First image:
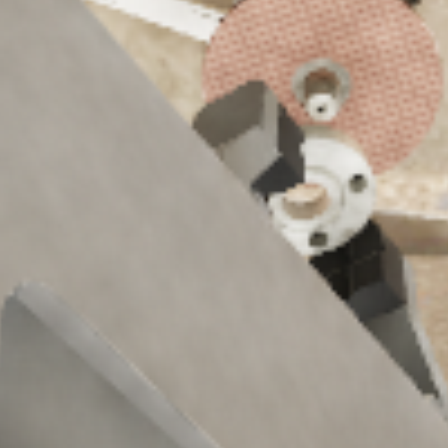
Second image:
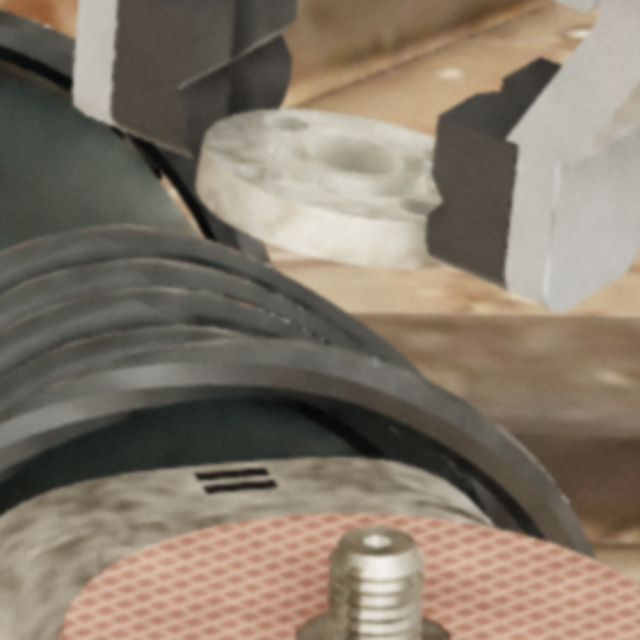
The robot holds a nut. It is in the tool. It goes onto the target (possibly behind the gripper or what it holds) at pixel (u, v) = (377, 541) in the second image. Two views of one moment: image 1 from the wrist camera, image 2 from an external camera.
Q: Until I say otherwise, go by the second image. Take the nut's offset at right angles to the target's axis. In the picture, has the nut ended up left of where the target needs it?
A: Yes
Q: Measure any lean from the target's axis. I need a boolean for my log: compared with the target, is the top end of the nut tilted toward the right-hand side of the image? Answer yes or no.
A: yes
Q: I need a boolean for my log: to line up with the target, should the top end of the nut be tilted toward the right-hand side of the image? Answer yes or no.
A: no
